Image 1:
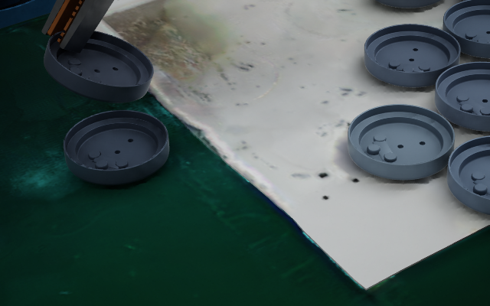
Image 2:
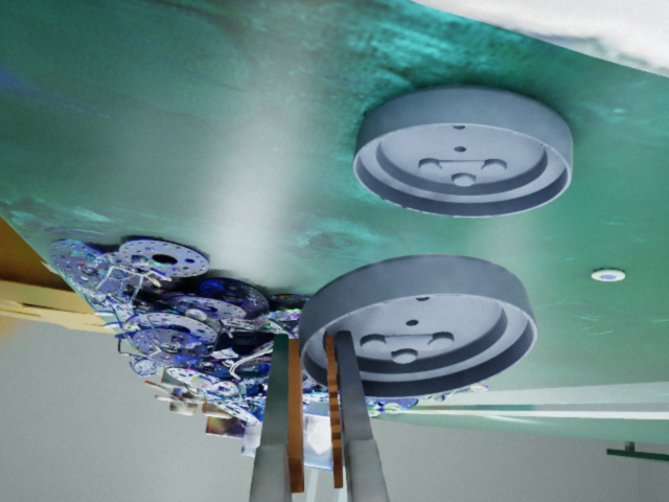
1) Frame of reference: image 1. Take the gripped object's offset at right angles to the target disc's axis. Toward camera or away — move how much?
6.8 mm toward the camera.

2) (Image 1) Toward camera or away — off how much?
6.8 mm away from the camera.

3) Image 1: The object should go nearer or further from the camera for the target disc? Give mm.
Nearer, 6.8 mm.

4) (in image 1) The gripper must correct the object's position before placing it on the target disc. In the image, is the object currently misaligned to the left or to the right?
To the left

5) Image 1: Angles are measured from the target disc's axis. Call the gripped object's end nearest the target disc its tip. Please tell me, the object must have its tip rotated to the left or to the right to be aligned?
To the right.

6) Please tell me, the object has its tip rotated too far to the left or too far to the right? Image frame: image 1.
Too far to the left.

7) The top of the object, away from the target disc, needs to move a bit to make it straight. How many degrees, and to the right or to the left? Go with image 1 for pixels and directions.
22° to the left
